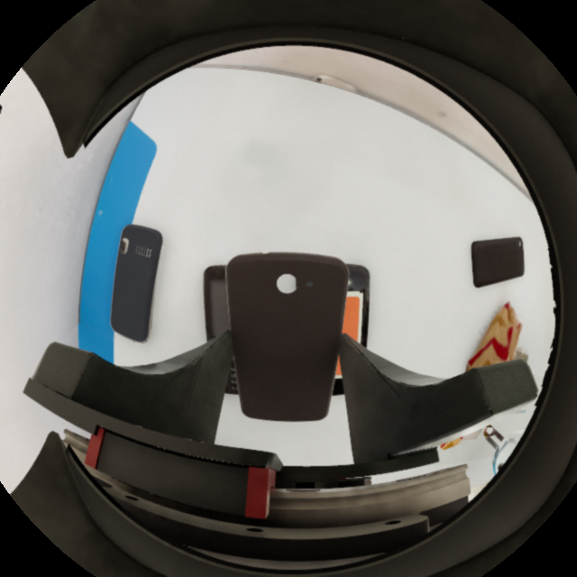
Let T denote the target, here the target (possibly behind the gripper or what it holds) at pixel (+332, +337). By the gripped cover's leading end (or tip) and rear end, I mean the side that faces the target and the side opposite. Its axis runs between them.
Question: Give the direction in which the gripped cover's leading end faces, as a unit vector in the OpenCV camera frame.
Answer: [0.03, -0.35, 0.94]
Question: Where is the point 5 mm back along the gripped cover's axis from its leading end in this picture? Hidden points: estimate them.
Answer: x=285, y=357
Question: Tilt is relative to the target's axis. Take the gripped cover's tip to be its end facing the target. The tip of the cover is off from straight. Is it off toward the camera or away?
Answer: toward
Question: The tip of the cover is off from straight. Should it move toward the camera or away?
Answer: away
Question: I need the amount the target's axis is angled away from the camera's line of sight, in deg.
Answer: 21.7°
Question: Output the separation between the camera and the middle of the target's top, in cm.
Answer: 22.2 cm
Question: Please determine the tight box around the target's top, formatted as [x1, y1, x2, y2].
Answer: [302, 289, 363, 380]
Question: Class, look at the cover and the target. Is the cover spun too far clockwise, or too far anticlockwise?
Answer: clockwise
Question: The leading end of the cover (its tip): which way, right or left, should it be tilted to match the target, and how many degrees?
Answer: Left, 4.0°
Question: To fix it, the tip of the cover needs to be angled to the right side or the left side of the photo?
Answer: It needs to be angled to the left side.
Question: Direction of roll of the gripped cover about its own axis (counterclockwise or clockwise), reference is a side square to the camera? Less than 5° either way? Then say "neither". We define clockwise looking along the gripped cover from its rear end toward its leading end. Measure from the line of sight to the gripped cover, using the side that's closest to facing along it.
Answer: neither
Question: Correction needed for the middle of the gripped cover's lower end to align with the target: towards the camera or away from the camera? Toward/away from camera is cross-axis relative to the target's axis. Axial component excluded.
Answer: Away
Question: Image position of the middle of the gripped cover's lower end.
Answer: x=285, y=353
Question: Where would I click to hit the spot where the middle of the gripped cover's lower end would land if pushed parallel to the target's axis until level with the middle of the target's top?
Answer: x=287, y=326
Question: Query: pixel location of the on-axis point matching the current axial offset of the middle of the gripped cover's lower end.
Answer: x=347, y=366
